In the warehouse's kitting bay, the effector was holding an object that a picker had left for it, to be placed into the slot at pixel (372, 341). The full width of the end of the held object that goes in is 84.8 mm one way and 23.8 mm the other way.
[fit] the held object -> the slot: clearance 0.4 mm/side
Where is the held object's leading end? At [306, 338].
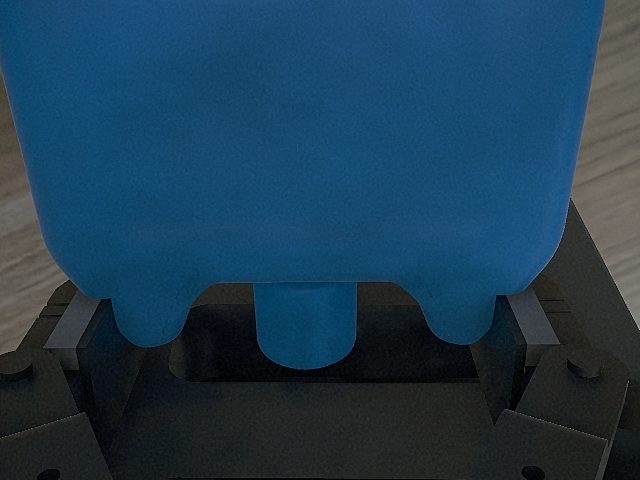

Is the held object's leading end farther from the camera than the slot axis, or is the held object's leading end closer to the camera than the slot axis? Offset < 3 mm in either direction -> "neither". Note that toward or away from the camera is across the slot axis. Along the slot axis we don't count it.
closer
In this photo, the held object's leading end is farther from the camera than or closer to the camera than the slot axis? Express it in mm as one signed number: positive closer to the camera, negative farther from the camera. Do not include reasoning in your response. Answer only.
10.8
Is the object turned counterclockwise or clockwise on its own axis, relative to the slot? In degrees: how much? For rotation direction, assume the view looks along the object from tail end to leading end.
0°
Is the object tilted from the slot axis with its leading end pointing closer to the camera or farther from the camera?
closer
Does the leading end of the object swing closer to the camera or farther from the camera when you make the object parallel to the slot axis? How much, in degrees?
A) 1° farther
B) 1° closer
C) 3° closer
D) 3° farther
D
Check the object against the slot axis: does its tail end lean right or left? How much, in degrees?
left, 1°
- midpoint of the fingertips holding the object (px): [307, 291]
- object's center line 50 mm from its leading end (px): [300, 97]
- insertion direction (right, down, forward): [0.00, 0.82, 0.57]
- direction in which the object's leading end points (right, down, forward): [0.01, 0.85, 0.53]
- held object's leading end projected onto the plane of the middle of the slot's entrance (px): [307, 375]
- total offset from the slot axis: 17.2 mm
